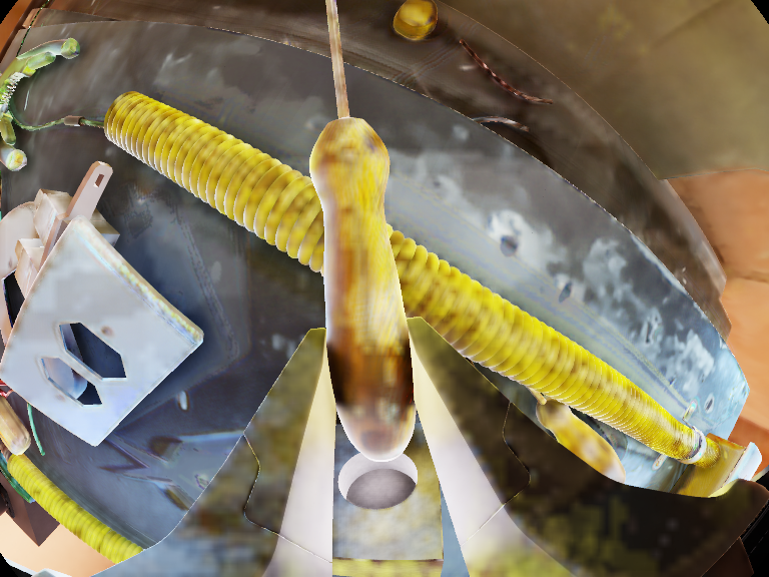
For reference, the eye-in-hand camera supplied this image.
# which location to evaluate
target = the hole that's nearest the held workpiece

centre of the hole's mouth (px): x=377, y=477
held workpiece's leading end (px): x=384, y=448
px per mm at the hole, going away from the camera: 2.9
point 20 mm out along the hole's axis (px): x=368, y=437
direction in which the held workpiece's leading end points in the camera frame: [0.11, 0.92, 0.37]
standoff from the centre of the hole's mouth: 0.18 cm
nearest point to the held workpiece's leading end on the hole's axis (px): x=376, y=474
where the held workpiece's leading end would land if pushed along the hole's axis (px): x=385, y=451
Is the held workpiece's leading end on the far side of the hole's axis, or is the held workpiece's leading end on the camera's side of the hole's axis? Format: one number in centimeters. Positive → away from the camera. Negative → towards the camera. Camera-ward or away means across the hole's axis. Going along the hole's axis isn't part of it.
0.86
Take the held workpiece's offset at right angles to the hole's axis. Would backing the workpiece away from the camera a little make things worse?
Yes
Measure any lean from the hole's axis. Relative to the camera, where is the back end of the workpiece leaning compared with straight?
Away from the camera
